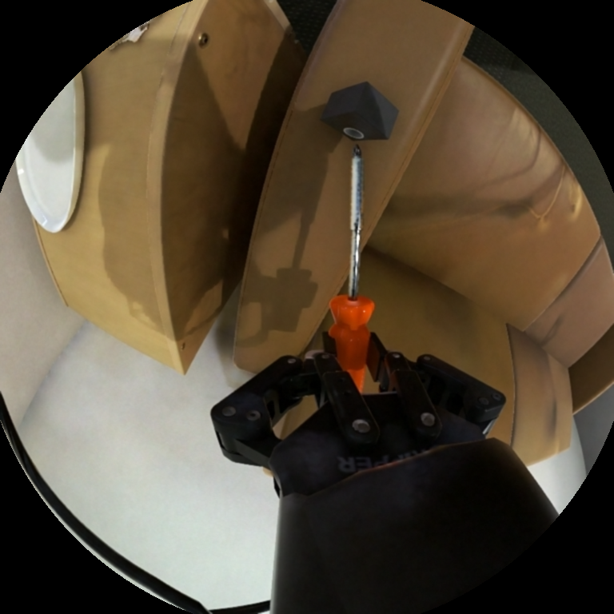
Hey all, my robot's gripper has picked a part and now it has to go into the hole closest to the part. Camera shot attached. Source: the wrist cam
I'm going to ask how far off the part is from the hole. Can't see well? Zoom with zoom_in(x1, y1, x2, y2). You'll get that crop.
zoom_in(300, 100, 400, 200)
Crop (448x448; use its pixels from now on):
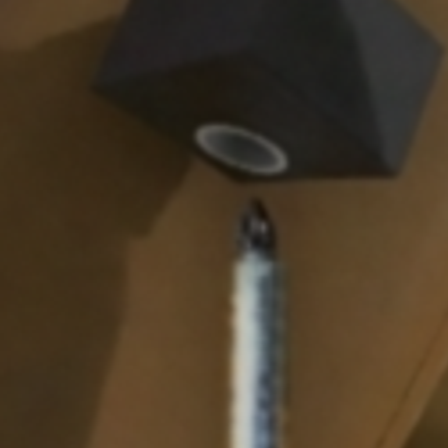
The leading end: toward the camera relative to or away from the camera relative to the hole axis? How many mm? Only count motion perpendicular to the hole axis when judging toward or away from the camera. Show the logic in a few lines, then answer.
Leading end at (255, 198), hole at (241, 149)
Gap along the axis ≈ 4.1 mm
Pushed straight in, it lands at (264, 175)
Its miss has a component of 16.5 px away from the camera
Scale that way ≈ 2.58 px/mm
Offset = 16.5 / 2.58 = 6.4 mm
Final answer: away, 6.4 mm
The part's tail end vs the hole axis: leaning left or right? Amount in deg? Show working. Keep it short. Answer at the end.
Leading end at (255, 198)
30 mm back along its center line: (257, 391)
If it were straight, that would be at (186, 377)
The difference has a component of 70.7 px right
At about 7.2 px/mm, that's 70.7 / 7.2 = 9.8 mm
Its tail end leans asin(9.8 / 30) = 19° that way, so its leading end points left
Final answer: right, 19°
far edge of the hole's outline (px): (236, 163)
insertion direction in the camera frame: [0.33, -0.87, -0.37]
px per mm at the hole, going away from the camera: 2.7
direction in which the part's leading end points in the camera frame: [0.01, -0.94, -0.33]
